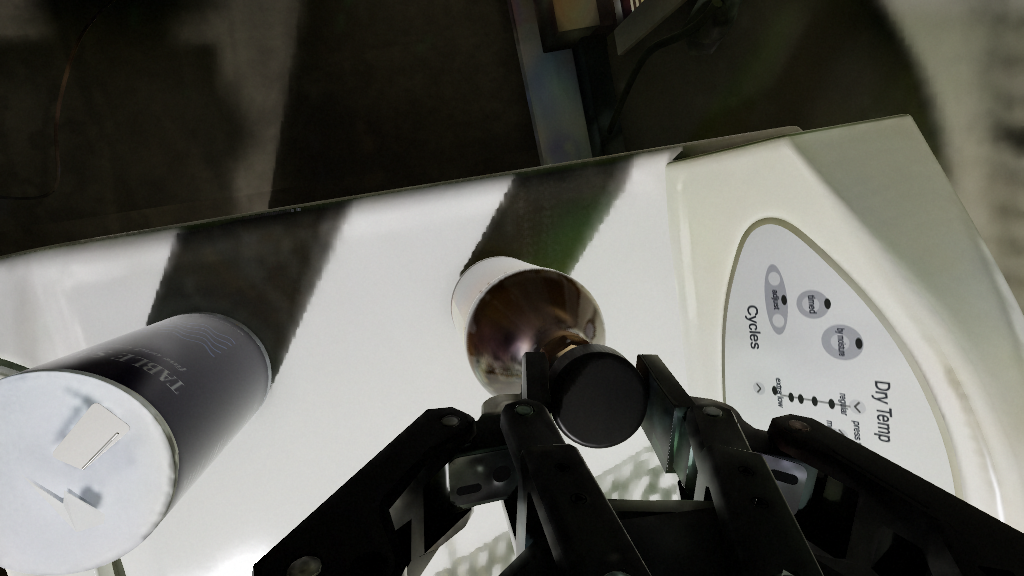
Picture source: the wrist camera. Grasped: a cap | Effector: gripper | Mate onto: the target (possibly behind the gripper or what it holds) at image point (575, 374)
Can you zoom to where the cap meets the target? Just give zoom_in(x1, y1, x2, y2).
zoom_in(510, 270, 690, 450)
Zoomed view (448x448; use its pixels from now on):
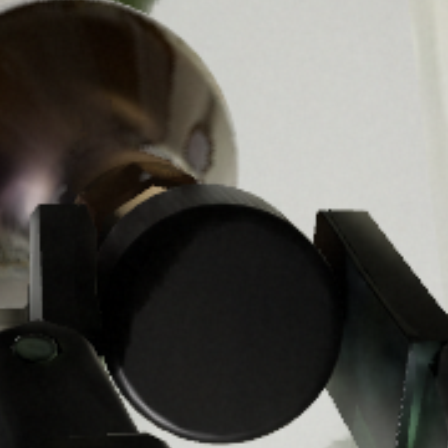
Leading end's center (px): (202, 296)
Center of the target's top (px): (162, 259)
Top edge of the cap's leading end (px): (203, 182)
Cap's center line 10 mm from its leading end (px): (216, 316)
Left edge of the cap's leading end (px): (88, 298)
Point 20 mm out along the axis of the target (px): (208, 302)
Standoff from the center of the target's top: 17.9 mm
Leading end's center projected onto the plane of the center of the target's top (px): (161, 258)
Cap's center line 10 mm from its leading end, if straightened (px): (229, 321)
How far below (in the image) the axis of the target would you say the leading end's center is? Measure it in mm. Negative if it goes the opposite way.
-0.1
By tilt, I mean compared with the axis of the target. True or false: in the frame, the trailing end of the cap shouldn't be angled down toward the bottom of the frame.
False
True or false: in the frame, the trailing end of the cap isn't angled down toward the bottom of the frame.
True
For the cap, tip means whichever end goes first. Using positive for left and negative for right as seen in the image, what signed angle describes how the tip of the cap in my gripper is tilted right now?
-10.1°
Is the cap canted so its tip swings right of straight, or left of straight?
Right
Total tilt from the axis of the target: 10.9 degrees
